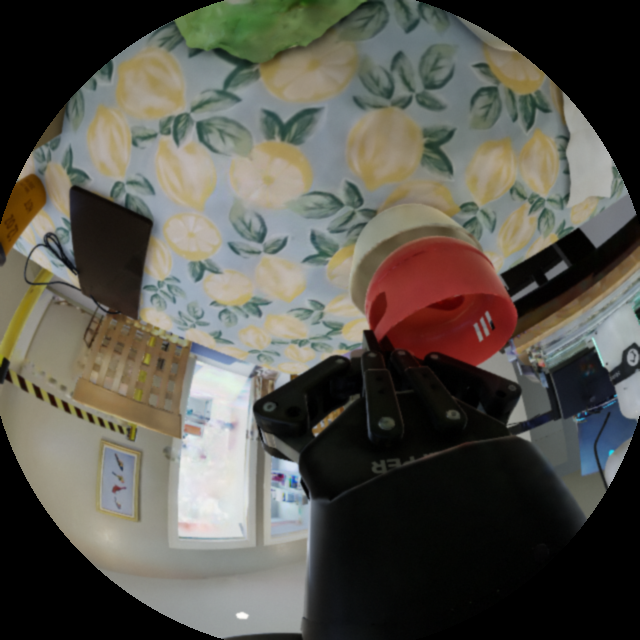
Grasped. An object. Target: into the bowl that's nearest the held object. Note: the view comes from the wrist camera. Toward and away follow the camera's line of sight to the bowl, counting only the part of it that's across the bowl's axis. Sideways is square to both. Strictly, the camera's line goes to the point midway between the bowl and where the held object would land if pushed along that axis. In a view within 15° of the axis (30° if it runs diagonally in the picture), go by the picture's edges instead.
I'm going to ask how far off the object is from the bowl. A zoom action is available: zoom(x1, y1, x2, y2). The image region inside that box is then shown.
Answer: zoom(280, 120, 530, 370)
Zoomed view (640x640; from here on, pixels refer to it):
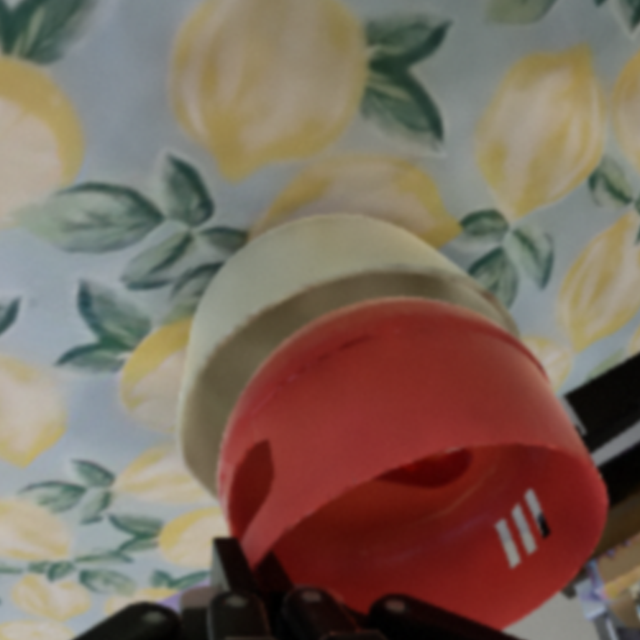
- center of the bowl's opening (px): [360, 421]
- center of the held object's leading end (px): [375, 421]
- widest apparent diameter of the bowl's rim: 345 px
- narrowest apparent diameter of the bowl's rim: 230 px
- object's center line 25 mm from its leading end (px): [395, 473]
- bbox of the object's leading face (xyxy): [233, 295, 505, 514]
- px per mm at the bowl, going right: 2.5
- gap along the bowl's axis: 12 mm
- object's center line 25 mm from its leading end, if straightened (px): [396, 476]
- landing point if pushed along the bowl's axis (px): [366, 397]

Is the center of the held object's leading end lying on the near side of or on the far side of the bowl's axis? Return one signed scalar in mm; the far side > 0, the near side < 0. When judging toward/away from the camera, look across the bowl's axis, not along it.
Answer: -12

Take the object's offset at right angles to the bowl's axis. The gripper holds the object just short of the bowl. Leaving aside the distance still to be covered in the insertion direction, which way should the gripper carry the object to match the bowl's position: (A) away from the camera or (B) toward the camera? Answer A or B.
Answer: A

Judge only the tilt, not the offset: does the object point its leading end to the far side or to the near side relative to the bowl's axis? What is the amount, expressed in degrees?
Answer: 5° to the far side
